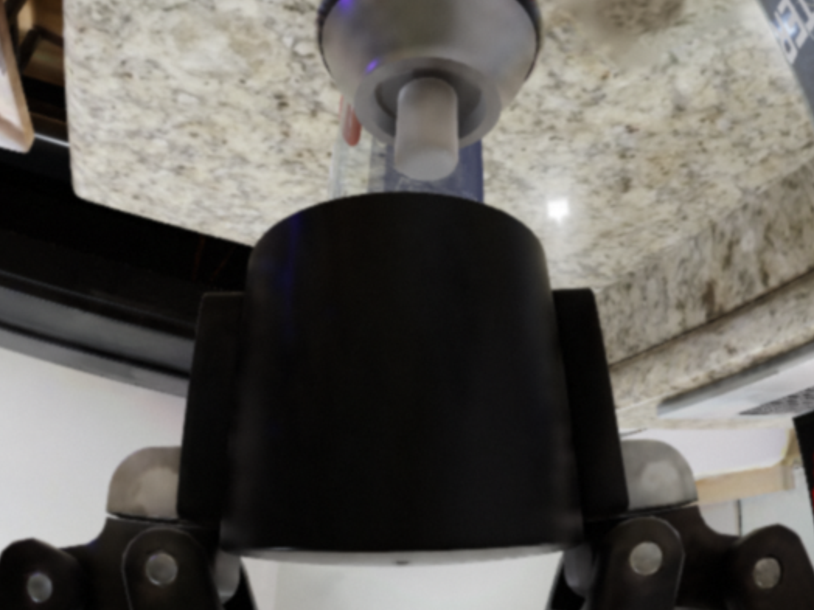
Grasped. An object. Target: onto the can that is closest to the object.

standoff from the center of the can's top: 22.2 mm
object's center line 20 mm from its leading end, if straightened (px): [390, 392]
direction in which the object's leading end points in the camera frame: [-0.01, -0.76, 0.65]
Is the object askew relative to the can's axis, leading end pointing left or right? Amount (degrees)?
4° left
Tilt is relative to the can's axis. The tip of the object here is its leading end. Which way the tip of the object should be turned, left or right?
It should be turned to the right.
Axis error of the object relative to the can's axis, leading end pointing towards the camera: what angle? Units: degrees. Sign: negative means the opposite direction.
-5
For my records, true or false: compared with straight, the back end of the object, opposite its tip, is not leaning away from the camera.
True
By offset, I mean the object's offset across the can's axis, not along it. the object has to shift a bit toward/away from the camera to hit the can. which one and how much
toward, 3.0 mm
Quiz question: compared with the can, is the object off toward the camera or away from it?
Away from it
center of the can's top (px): [425, 166]
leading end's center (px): [397, 280]
